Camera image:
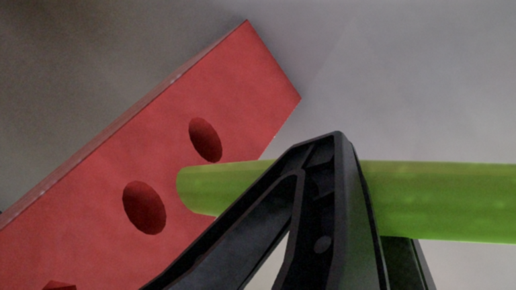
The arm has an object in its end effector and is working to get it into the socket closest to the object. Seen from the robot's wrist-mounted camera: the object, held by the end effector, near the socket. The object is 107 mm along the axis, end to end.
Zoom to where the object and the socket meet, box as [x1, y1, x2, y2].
[60, 50, 290, 280]
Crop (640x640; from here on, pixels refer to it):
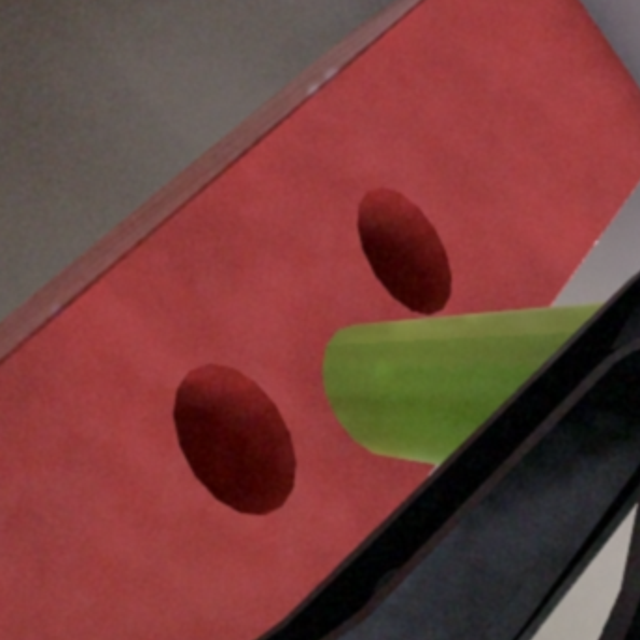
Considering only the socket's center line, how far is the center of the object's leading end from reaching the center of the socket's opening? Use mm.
26.4 mm
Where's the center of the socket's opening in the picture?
[236, 439]
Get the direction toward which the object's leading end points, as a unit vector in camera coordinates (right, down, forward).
[-0.60, 0.06, 0.80]
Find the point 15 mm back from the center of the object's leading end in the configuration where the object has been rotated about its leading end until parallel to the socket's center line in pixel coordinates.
[445, 361]
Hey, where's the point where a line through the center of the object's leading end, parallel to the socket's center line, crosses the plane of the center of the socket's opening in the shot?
[236, 433]
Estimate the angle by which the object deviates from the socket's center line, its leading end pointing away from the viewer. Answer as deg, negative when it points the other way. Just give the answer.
11.6
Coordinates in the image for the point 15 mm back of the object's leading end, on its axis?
[430, 393]
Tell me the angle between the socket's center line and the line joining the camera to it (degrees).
32.1
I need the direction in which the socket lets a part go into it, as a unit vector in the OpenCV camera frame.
[-0.69, 0.27, 0.67]
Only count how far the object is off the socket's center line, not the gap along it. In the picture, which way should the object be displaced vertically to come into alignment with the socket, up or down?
Down
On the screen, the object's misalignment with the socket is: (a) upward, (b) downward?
(a) upward
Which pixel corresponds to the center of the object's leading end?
[360, 390]
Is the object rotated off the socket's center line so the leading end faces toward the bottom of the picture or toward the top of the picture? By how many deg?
10.1 deg up
